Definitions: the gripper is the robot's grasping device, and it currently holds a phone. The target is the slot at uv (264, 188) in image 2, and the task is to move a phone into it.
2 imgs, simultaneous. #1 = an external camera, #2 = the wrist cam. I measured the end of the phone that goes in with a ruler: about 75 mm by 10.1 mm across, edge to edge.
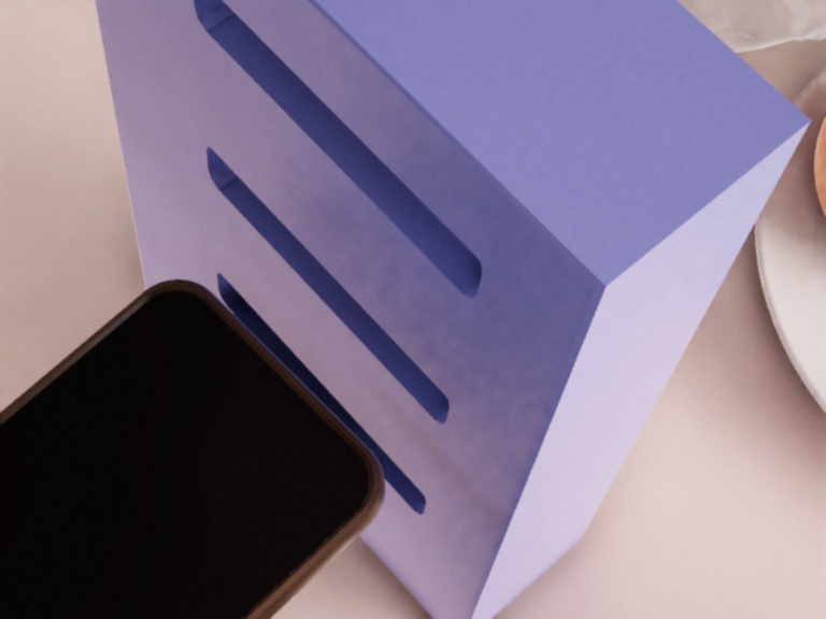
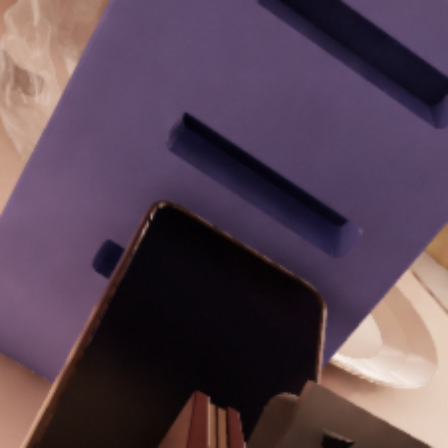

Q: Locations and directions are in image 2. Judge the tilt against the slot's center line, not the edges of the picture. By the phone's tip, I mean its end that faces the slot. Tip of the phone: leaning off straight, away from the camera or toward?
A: Toward
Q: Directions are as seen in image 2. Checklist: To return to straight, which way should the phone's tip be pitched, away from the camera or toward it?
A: The tip should be pitched 6° away from the camera.
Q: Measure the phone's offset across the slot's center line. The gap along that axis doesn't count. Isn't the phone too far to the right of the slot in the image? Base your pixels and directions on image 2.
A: No
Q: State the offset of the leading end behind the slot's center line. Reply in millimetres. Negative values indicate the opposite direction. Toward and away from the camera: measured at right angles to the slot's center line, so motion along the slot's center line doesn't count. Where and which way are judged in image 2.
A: +22
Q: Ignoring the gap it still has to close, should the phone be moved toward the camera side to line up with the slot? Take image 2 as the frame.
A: Yes
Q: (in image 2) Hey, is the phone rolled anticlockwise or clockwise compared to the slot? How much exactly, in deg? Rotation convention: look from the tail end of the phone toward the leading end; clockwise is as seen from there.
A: 0 deg
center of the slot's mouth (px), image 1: (323, 284)
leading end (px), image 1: (290, 373)
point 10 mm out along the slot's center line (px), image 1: (288, 310)
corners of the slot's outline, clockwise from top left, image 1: (205, 142), (450, 401), (443, 429), (209, 179)
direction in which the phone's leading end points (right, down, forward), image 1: [0.72, -0.65, 0.27]
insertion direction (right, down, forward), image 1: [0.74, -0.57, 0.34]
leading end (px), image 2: (239, 252)
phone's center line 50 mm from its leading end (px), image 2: (217, 330)
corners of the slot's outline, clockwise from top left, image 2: (182, 109), (365, 231), (340, 262), (161, 145)
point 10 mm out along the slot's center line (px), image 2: (261, 197)
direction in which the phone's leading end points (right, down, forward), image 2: [0.14, -0.56, 0.82]
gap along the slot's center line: 13 mm
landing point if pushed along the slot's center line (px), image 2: (243, 238)
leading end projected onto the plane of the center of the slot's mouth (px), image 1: (334, 340)
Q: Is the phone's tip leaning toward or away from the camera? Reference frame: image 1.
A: It's leaning toward the camera.
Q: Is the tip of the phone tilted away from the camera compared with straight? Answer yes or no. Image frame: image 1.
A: no
